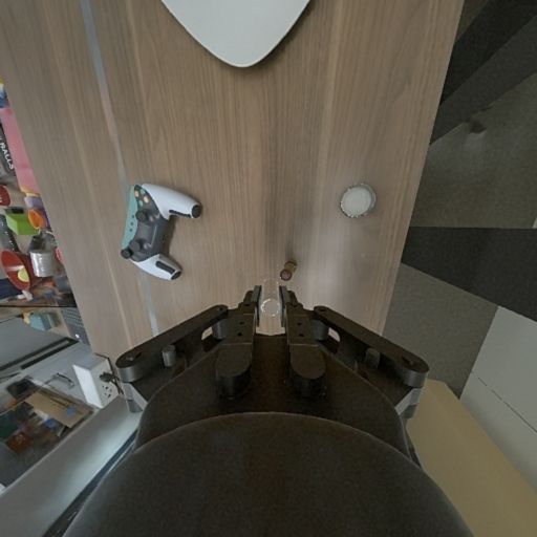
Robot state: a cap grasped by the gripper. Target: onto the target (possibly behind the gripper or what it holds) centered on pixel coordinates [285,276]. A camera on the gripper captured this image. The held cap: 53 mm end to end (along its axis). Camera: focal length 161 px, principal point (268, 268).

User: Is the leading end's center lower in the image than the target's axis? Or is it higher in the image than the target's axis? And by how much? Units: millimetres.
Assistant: 6 mm lower

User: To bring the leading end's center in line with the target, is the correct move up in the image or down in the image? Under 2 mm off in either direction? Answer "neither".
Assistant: Up

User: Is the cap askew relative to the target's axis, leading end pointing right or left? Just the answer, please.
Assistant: Left

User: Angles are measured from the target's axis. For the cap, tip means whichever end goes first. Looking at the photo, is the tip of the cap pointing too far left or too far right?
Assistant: It's pointing too far left.
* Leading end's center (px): (270, 285)
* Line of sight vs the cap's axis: 21.2 degrees
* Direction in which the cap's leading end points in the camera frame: [0.01, -0.26, 0.96]
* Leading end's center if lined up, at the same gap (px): (282, 281)
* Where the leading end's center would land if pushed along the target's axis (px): (274, 279)
